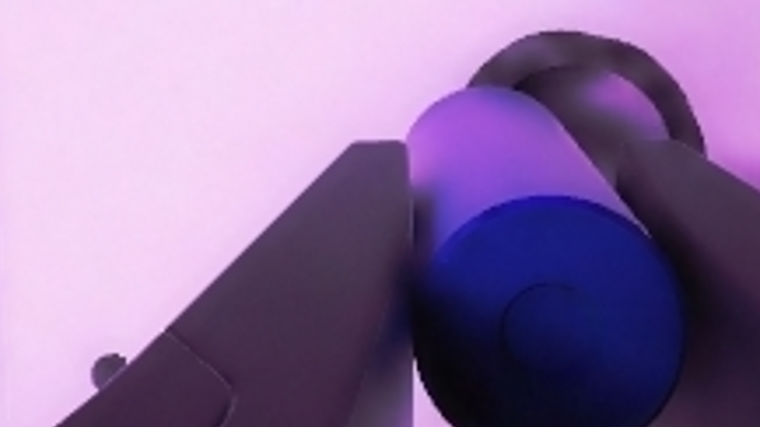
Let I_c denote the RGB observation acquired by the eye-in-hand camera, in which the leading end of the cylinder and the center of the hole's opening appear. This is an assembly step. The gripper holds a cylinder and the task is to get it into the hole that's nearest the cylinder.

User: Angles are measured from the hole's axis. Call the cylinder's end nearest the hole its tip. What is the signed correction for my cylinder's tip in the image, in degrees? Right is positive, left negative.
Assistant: 10°
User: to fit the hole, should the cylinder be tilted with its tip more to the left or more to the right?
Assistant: right
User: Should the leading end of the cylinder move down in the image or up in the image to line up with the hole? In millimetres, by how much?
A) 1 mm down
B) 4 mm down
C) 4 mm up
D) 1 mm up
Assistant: D
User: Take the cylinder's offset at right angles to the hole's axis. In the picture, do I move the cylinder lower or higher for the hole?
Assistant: Move it higher in the picture.
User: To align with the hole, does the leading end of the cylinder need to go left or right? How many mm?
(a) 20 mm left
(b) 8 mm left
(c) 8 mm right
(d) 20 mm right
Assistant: c
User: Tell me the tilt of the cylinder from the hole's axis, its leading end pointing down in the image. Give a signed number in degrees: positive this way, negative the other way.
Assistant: 4
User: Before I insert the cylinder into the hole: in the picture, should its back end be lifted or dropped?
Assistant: Dropped
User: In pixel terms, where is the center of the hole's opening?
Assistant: (574, 157)
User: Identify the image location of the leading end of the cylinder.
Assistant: (486, 172)
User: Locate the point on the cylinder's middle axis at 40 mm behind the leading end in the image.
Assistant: (533, 291)
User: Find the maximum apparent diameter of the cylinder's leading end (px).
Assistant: 177 px
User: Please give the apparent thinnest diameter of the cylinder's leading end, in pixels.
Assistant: 174 px
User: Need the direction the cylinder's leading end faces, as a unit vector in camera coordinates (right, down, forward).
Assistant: [0.04, -0.05, 1.00]
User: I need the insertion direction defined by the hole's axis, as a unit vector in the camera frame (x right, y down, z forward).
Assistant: [0.22, -0.11, 0.97]
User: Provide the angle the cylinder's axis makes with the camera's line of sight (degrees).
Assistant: 11 deg
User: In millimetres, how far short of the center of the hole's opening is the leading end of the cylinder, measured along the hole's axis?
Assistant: Hard to tell when looking along the axis: about 0 to 10 mm. A look from the side would settle it.
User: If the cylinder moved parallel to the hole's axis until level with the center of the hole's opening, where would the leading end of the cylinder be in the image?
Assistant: (488, 168)
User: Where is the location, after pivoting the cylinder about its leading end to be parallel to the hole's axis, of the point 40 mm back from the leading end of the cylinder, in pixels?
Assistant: (415, 327)
